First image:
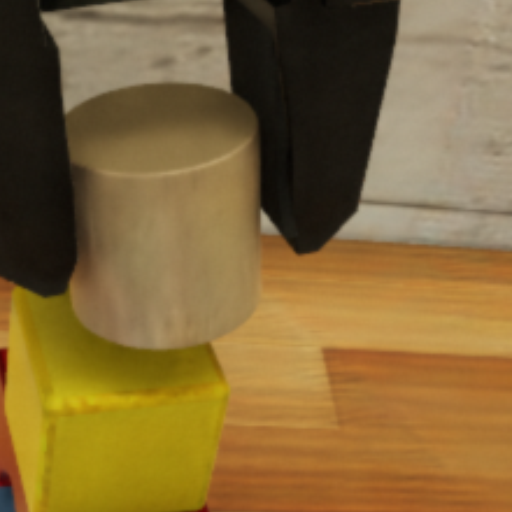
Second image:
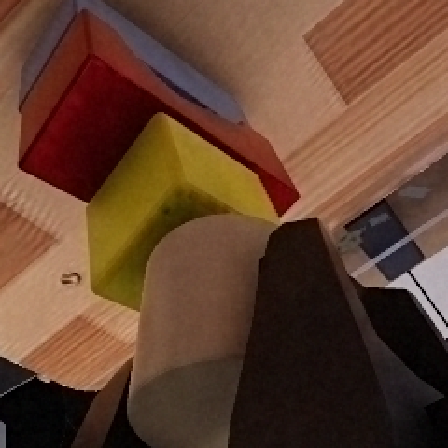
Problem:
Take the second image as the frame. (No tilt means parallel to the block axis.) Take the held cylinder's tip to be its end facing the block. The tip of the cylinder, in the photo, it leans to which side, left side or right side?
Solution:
right
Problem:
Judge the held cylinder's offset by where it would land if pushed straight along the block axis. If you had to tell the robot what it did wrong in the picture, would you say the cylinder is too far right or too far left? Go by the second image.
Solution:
I'd say it's too far right.
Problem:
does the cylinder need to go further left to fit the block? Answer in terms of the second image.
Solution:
yes
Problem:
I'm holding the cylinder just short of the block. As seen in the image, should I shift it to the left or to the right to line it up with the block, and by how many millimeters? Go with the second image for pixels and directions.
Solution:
To the left, 6 mm
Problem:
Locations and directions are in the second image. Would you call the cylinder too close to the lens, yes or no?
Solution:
Yes
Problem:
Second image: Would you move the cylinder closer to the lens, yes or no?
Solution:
No
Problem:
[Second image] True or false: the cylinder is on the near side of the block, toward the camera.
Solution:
True
